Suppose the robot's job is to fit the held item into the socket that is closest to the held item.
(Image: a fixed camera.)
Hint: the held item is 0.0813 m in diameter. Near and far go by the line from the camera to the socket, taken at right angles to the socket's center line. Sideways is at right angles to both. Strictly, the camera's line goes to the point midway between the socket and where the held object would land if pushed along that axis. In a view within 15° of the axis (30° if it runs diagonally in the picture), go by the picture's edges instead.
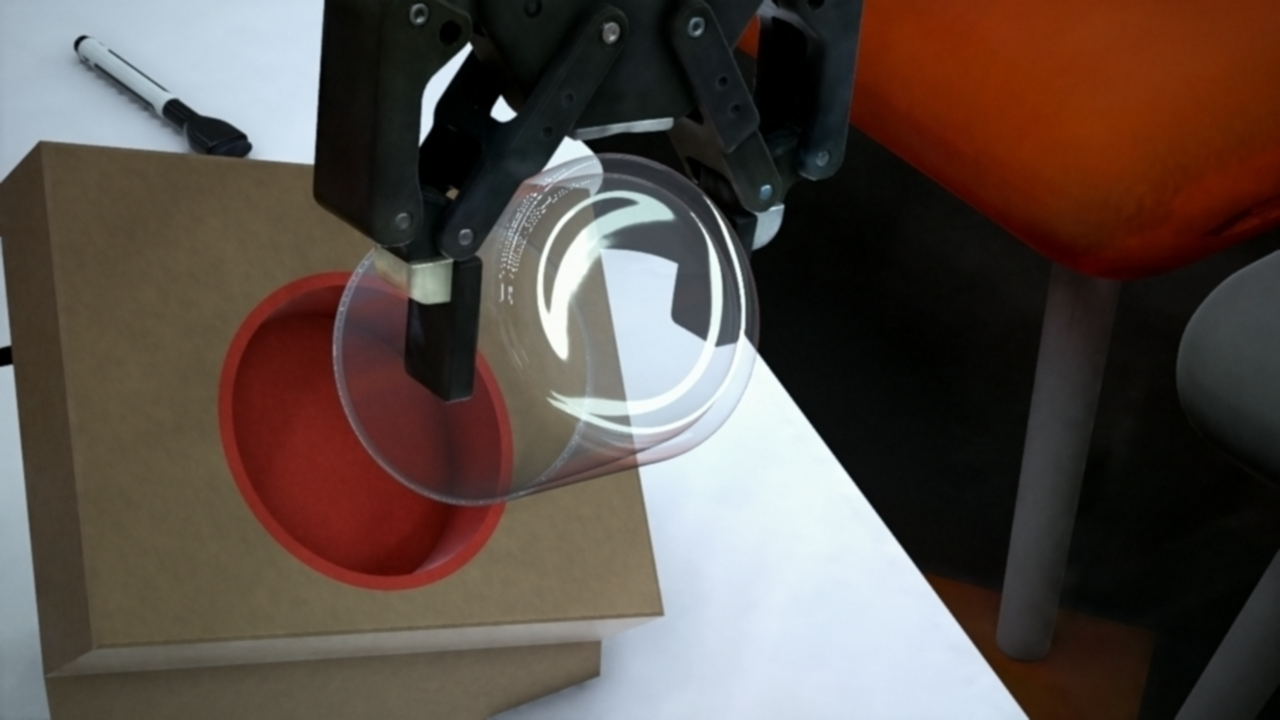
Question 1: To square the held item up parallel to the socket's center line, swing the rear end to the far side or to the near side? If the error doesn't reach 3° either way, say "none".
far side

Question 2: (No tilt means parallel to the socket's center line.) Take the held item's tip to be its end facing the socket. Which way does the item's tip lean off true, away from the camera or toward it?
Away

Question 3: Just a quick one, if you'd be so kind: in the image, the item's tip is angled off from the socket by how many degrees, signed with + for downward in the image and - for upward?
-7°

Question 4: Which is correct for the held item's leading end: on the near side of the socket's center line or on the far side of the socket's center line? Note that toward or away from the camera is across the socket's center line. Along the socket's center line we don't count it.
far side

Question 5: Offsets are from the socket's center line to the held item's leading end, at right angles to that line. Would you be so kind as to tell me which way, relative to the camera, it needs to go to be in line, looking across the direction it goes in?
Toward the camera

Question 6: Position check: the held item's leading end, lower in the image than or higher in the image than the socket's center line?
higher

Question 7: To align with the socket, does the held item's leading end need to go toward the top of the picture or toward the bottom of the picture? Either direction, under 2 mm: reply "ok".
down

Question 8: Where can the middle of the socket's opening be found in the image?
[371, 427]

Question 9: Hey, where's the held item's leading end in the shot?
[465, 360]

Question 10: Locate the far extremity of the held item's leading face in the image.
[572, 298]

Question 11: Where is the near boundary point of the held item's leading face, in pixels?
[351, 427]

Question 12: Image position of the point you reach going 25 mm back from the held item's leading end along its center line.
[509, 346]

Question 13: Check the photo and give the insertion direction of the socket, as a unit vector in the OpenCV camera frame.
[-0.57, 0.31, 0.76]

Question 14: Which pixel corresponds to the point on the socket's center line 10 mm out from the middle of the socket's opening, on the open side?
[389, 417]

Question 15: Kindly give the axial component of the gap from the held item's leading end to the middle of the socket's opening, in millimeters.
9.9

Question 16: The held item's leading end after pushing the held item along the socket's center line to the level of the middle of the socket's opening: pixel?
[447, 371]

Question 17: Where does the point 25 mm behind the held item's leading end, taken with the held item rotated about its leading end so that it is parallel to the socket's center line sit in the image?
[513, 331]
